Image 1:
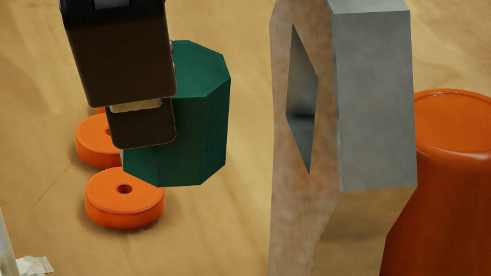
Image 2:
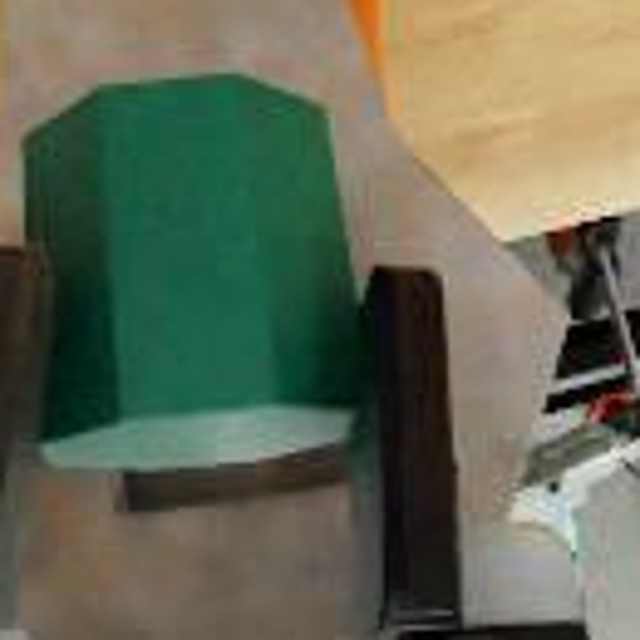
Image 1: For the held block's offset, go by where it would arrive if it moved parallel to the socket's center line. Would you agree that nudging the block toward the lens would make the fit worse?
Yes
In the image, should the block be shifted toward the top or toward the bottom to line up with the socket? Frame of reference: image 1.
Toward the top
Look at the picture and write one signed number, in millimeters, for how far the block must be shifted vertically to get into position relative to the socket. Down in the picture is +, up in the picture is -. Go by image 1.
-2.6 mm
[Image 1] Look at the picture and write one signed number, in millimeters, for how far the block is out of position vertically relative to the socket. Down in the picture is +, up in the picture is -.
+2.6 mm
